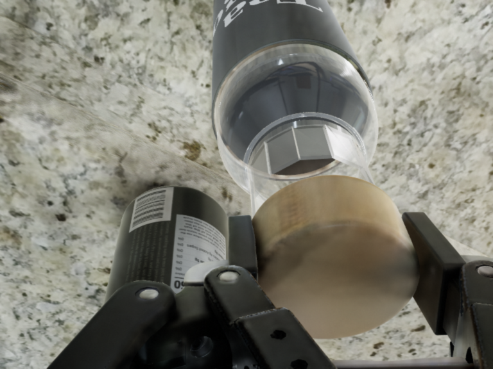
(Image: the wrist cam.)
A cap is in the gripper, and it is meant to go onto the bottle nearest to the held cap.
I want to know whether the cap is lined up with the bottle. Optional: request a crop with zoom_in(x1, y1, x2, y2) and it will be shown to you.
zoom_in(190, 100, 440, 350)
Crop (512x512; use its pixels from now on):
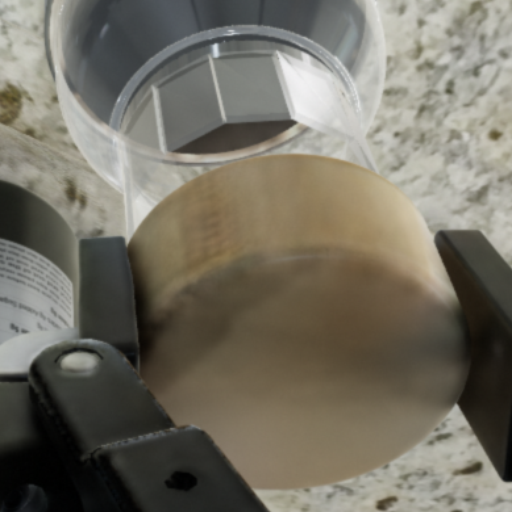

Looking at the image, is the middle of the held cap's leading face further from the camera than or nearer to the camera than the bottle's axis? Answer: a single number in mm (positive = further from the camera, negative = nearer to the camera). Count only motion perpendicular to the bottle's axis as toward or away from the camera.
2.1

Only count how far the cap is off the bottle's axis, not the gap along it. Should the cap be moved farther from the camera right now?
No

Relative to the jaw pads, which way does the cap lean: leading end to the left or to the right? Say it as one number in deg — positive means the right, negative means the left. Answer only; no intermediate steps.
0

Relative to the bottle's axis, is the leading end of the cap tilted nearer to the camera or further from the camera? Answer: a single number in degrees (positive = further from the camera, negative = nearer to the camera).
1

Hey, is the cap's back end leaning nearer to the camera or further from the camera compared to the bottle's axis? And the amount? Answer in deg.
1 degree nearer

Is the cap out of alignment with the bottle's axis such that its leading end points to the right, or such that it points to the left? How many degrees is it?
1 degree right

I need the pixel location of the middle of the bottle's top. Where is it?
(253, 219)

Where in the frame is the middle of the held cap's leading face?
(274, 278)

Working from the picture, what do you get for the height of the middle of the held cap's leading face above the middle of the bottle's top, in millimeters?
12.7

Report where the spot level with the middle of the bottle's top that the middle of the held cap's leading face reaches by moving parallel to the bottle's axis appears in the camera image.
(261, 227)

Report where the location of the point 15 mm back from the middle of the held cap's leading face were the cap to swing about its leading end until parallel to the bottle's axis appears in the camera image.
(291, 347)
